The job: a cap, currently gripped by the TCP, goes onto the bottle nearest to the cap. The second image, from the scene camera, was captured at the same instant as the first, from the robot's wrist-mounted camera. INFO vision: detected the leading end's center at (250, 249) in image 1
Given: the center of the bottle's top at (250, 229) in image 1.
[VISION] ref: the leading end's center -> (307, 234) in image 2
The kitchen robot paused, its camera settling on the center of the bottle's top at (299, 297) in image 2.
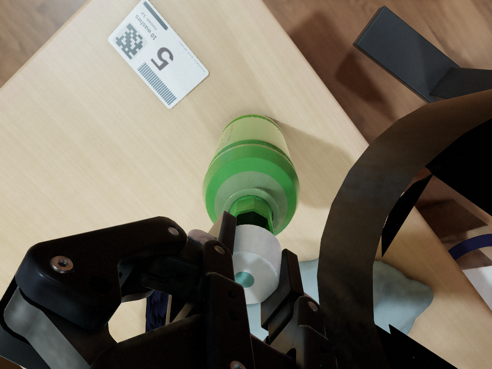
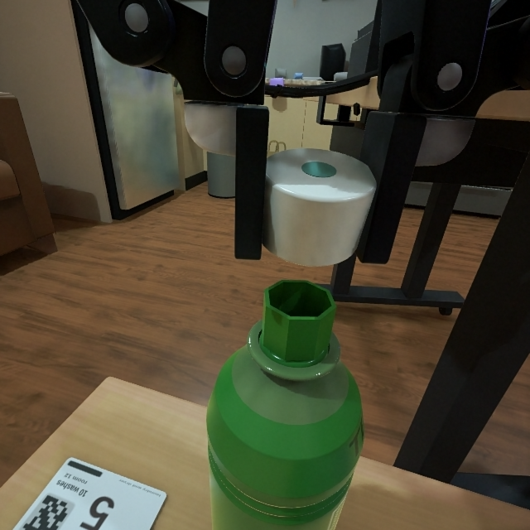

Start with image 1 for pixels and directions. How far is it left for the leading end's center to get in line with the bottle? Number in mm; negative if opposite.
0.2

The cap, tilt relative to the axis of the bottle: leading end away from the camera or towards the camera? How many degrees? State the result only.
Towards, 11°

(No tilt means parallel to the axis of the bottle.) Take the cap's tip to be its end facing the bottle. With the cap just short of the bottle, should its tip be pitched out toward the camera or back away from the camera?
Back away from the camera

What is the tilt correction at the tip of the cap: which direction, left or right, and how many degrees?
Left, 7°

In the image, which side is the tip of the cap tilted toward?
Right
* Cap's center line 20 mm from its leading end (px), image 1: (244, 278)
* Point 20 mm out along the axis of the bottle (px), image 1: (250, 247)
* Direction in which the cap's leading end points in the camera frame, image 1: [0.14, -0.49, 0.86]
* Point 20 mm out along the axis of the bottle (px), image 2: (306, 243)
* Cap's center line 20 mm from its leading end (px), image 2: (318, 171)
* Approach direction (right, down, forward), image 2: [-0.05, 0.88, 0.47]
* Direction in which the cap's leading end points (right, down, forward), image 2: [-0.06, 0.75, 0.66]
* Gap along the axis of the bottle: 22.7 mm
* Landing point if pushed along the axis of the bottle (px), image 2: (299, 297)
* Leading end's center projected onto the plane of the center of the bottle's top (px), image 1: (250, 229)
